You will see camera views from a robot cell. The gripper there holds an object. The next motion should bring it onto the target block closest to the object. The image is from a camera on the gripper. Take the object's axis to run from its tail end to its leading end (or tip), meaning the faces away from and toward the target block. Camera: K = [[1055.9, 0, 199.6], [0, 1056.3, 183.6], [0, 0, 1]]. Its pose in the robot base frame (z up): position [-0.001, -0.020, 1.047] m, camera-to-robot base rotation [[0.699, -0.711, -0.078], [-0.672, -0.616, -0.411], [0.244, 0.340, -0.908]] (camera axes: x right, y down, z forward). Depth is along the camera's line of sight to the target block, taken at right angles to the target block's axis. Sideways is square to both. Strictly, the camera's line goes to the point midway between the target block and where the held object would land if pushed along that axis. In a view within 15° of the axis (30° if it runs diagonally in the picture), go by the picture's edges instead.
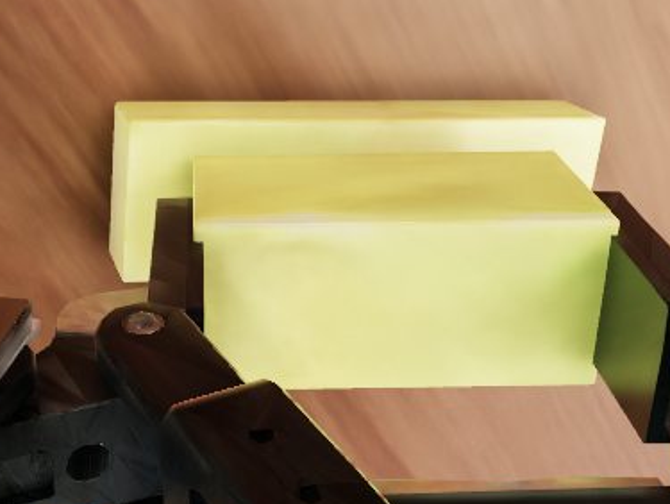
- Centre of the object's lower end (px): [370, 226]
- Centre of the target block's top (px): [373, 198]
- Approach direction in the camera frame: [-0.24, -0.34, 0.91]
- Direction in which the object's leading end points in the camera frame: [0.00, -0.39, 0.92]
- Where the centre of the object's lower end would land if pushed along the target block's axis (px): [351, 208]
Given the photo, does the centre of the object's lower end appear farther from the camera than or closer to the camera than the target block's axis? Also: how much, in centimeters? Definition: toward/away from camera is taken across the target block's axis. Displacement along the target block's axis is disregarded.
Closer, 0.18 cm
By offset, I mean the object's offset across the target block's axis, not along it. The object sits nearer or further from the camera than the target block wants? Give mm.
Nearer, 1.8 mm.
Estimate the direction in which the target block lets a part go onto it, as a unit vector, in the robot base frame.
[0.00, 0.00, -1.00]
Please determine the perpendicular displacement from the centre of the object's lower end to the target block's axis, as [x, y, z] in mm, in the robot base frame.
[4.0, -1.7, 0.0]
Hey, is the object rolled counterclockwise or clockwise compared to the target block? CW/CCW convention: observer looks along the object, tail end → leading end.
Counterclockwise
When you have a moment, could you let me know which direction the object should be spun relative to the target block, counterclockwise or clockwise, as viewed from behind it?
Clockwise
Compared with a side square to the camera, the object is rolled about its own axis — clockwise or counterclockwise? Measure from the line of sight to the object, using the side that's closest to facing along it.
Clockwise
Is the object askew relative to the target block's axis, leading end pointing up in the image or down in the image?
Up
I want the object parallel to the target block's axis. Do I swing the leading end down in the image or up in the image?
Down
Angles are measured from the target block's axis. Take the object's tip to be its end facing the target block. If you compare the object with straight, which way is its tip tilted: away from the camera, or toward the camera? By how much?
Away from the camera, 8 degrees
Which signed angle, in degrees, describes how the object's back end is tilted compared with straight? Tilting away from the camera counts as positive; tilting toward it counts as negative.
-8°
